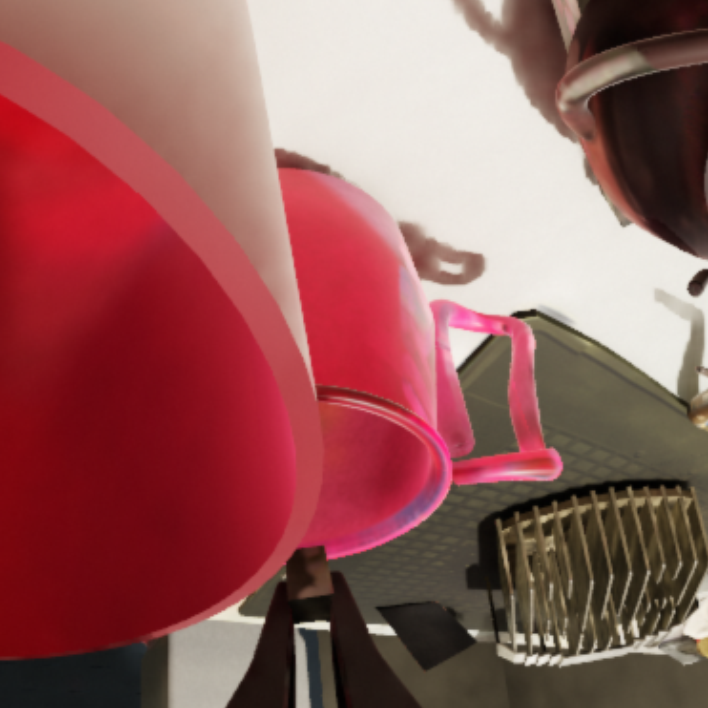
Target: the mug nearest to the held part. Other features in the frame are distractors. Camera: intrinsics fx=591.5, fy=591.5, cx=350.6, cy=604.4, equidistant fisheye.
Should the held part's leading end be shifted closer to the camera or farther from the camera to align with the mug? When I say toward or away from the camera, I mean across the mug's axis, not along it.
farther
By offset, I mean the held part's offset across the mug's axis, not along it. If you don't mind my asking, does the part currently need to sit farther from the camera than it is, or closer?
farther
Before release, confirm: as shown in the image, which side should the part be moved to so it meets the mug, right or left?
Left
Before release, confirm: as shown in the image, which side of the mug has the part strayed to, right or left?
Right
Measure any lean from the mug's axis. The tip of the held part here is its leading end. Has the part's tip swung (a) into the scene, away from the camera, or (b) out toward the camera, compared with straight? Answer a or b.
a
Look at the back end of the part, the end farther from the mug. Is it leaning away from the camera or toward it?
Toward it
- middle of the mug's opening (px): (284,497)
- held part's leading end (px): (305,562)
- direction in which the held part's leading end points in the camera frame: [-0.09, -0.92, 0.39]
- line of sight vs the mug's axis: 60.5°
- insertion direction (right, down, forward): [-0.09, -0.94, 0.32]
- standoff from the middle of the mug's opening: 22.4 mm
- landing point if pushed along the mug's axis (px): (300,486)
